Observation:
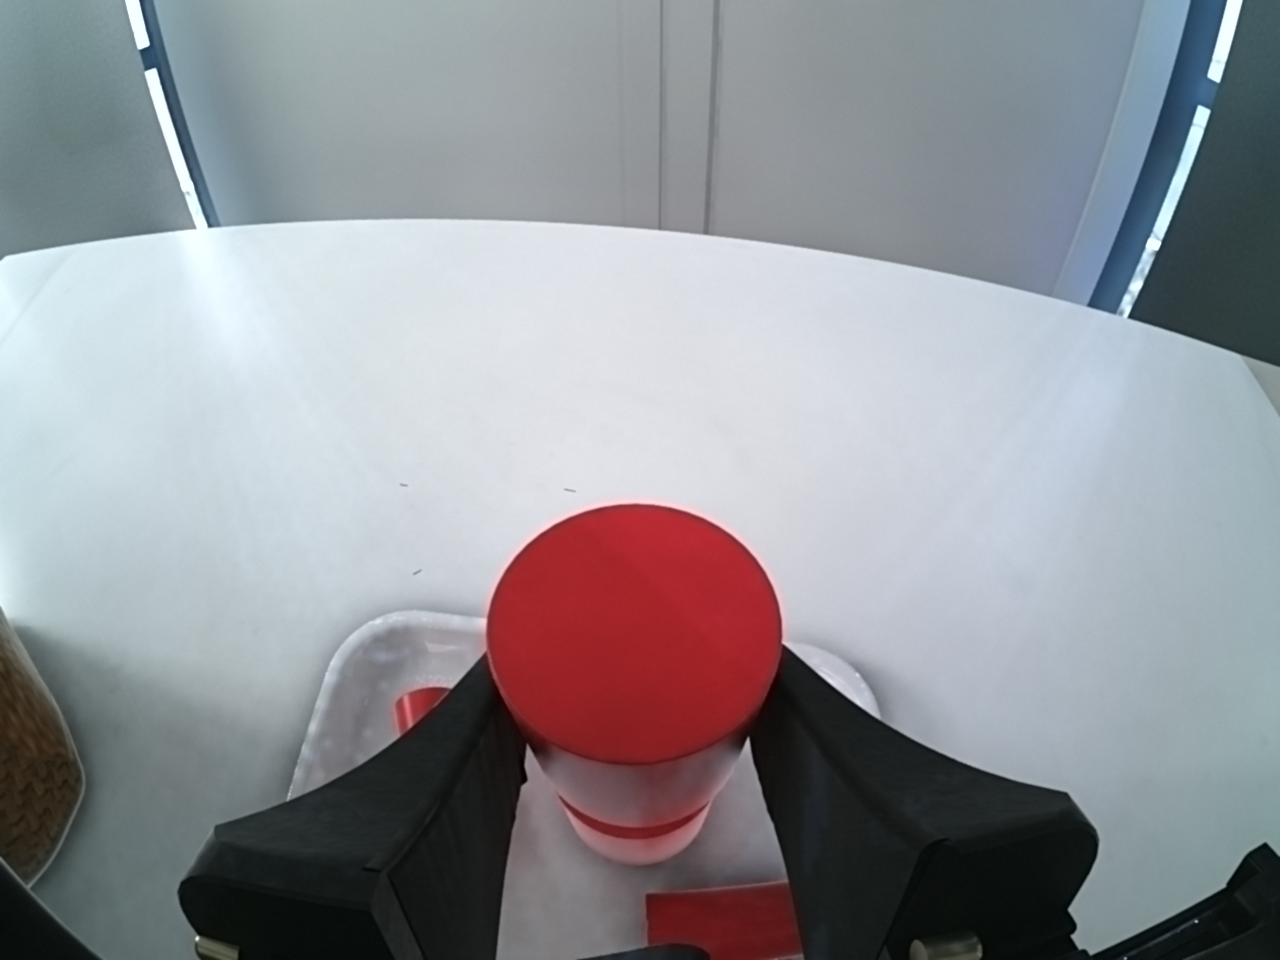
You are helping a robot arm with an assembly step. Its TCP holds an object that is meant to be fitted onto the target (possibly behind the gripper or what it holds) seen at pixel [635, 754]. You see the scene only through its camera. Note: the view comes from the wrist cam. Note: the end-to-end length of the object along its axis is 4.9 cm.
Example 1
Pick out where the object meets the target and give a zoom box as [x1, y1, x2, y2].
[390, 510, 840, 960]
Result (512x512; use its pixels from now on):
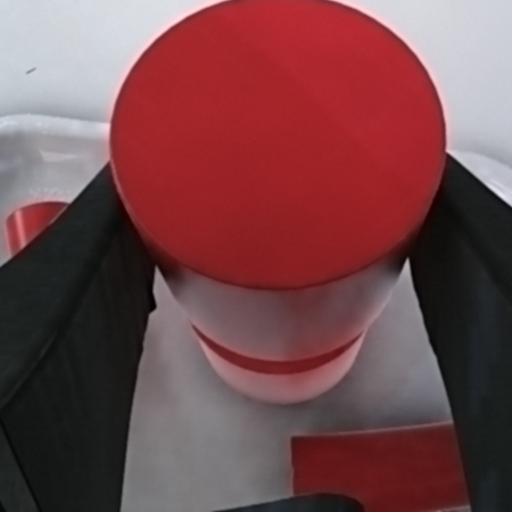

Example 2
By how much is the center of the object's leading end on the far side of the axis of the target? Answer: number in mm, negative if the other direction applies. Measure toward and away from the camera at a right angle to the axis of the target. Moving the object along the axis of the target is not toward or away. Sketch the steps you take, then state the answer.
Bottom at (282,246), target at (279,277)
Gap along the axis ≈ 28.3 mm
Pushed straight on, it lands at (283,288)
Its miss has a component of 11.0 px to the near side
Scale that way ≈ 4.17 px/mm
Offset = 11.0 / 4.17 = 2.6 mm
Answer: -2.6

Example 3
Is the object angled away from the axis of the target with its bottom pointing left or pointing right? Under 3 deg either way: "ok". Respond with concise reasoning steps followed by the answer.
Bottom at (282,246)
30 mm back along its center line: (279,182)
If it were straight, that would be at (280,180)
The difference has a component of 0.8 px left
At about 6.54 px/mm, that's 0.8 / 6.54 = 0.1 mm
Its top leans asin(0.1 / 30) = 0° that way
Answer: ok

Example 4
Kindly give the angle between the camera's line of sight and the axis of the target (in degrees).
18

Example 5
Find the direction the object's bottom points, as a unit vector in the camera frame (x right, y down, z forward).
[0.01, 0.65, 0.76]
